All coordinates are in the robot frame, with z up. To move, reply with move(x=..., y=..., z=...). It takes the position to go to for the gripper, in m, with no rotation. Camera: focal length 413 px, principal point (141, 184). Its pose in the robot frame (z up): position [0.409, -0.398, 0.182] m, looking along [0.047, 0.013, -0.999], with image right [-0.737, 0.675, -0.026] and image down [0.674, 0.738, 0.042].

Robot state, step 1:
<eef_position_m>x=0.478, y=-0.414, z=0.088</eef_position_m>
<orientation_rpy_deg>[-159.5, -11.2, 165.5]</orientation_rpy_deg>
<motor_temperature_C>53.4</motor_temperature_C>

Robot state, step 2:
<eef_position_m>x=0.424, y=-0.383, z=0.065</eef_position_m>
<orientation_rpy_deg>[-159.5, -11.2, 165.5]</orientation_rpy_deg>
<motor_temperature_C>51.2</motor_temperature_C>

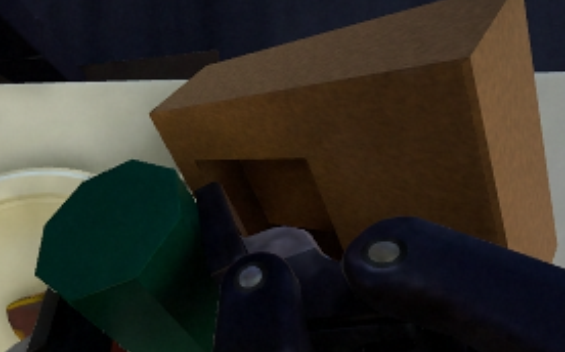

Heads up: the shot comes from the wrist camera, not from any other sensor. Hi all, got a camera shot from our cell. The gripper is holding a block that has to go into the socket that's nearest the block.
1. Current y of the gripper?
-0.383
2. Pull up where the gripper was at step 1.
x=0.478, y=-0.414, z=0.088
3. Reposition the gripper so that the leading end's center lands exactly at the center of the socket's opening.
move(x=0.406, y=-0.364, z=0.055)
